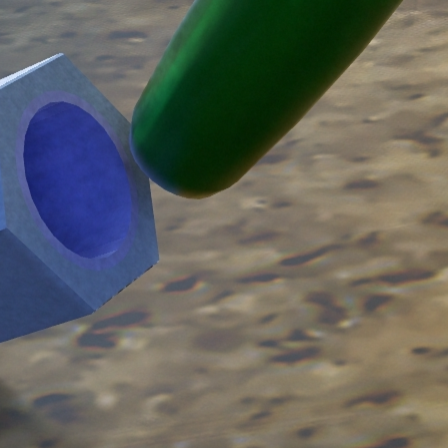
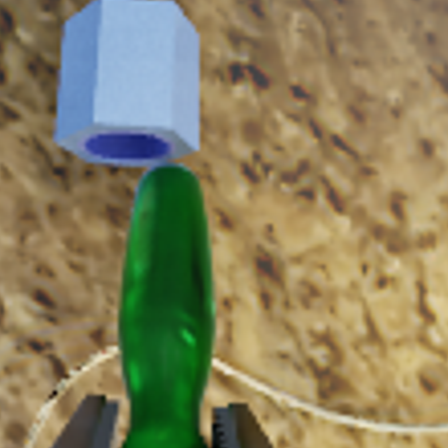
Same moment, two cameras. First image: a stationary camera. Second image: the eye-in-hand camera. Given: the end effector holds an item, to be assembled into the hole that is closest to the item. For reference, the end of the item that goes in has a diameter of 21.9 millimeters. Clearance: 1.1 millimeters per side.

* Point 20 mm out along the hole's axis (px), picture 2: [124, 217]
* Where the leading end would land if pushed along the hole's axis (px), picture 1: [133, 179]
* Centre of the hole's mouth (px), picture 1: [79, 179]
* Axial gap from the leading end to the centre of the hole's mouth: 7.1 mm
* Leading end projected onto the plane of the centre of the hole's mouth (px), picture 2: [169, 154]

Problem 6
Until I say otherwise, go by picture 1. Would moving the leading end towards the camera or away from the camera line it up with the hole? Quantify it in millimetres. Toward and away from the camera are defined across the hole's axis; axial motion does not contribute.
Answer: 13.3 mm towards
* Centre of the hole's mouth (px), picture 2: [127, 147]
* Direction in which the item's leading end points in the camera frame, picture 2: [-0.01, -0.64, 0.76]
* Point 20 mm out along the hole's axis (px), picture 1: [186, 139]
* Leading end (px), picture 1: [170, 165]

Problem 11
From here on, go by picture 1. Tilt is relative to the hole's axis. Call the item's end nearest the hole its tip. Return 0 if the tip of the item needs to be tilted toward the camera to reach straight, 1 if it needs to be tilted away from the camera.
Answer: 0
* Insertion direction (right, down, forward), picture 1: [-0.73, 0.24, 0.64]
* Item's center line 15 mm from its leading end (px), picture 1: [220, 98]

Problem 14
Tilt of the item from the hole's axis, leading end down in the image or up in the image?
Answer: Down

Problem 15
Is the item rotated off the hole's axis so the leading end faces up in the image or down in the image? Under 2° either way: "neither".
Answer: Down
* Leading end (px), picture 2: [169, 178]
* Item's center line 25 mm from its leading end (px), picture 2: [168, 249]
